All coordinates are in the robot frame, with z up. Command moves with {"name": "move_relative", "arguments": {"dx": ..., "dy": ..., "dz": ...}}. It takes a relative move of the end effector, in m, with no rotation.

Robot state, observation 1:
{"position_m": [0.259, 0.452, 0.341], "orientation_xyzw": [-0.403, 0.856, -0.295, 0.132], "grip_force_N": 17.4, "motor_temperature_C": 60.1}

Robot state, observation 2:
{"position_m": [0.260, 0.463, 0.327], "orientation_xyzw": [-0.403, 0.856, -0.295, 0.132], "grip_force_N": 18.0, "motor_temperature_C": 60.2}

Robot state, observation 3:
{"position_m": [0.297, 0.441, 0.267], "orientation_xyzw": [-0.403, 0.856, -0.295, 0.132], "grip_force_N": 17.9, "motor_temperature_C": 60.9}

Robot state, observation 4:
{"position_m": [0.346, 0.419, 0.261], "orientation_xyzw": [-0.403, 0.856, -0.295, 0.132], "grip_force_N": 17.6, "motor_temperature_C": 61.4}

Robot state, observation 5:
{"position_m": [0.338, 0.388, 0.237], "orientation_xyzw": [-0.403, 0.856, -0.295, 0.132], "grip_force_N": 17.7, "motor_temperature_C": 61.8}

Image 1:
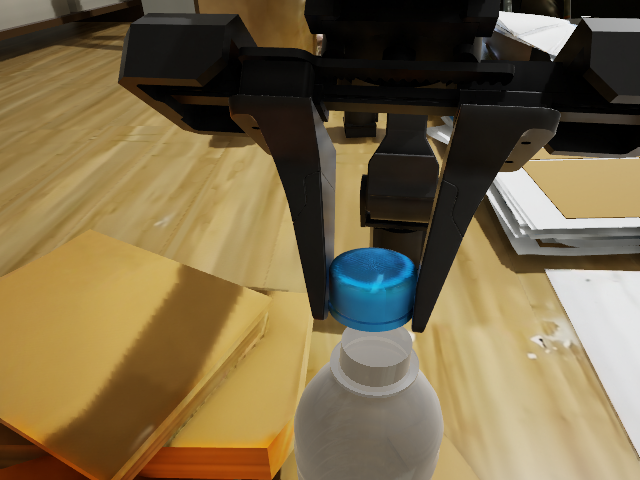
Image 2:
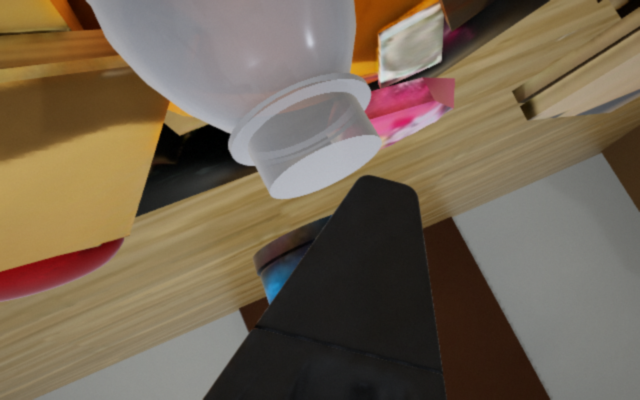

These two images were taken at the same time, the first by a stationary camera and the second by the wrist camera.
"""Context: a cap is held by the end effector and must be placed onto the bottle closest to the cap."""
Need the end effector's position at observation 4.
[0.346, 0.419, 0.261]

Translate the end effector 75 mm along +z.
{"name": "move_relative", "arguments": {"dx": 0.000, "dy": 0.000, "dz": 0.075}}

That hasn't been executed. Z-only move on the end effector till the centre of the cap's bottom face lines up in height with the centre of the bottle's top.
{"name": "move_relative", "arguments": {"dx": 0.000, "dy": 0.000, "dz": -0.012}}
